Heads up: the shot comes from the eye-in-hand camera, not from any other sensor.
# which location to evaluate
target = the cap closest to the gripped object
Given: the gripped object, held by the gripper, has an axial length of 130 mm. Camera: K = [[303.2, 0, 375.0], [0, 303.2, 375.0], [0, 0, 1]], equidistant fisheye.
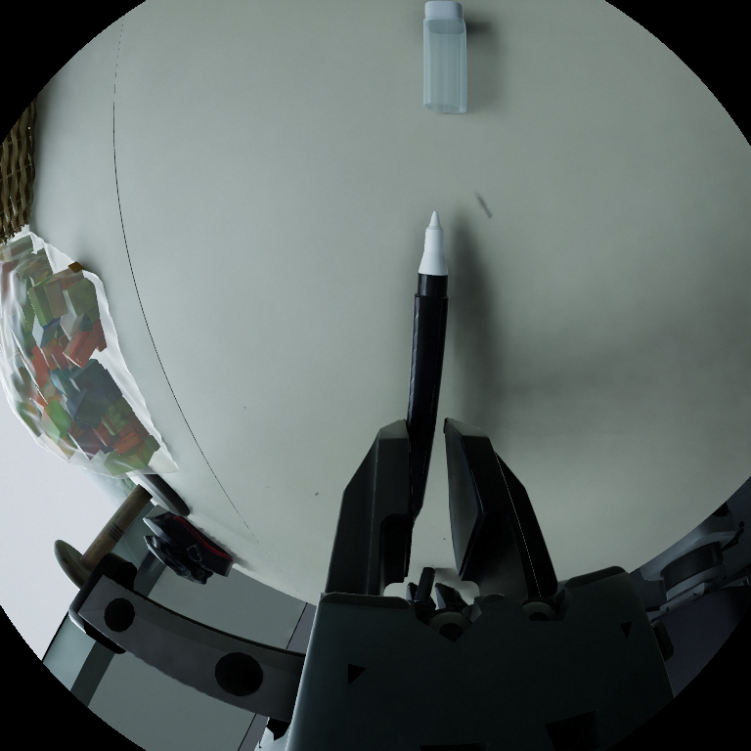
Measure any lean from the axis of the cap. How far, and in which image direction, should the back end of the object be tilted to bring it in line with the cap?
2° to the left

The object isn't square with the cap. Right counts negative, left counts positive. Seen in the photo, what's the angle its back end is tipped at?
-2°

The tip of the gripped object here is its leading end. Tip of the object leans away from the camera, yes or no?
Yes

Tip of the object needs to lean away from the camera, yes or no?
No
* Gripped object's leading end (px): (435, 210)
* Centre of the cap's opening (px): (445, 108)
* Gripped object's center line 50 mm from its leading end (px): (425, 380)
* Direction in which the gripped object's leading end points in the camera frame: [0.01, -0.90, -0.44]
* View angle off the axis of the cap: 76°
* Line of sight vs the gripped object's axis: 85°
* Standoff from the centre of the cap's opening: 28.7 mm
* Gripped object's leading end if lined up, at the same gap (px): (441, 210)
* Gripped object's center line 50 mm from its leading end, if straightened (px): (422, 364)
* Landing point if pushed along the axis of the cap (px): (439, 107)
